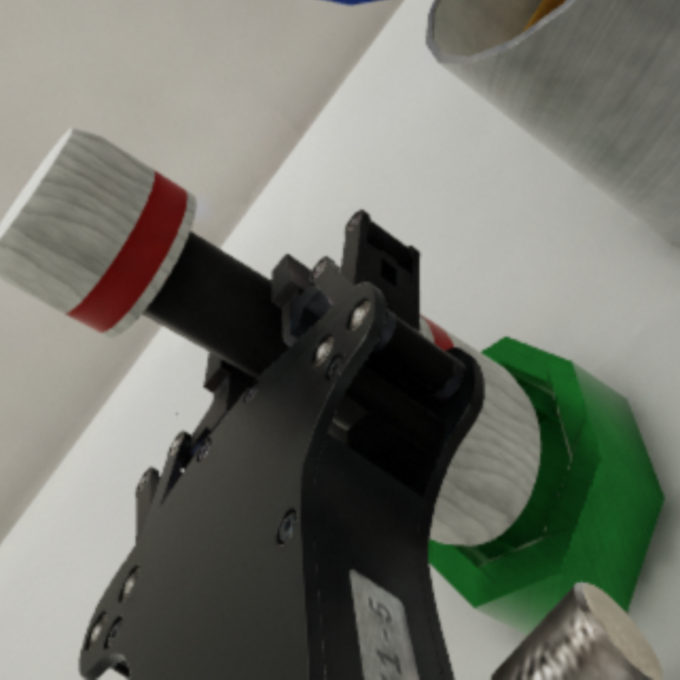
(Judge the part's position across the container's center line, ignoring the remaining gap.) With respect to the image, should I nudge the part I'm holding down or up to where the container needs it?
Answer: up

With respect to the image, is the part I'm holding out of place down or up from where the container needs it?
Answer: down

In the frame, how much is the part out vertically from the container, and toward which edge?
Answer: 1.8 mm, toward the bottom edge

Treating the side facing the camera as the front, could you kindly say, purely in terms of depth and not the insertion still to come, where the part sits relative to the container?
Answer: In front of it

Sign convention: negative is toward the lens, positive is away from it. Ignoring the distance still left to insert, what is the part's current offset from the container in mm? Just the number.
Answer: -11.6

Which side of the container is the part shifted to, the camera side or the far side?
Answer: The camera side, 11.6 mm.
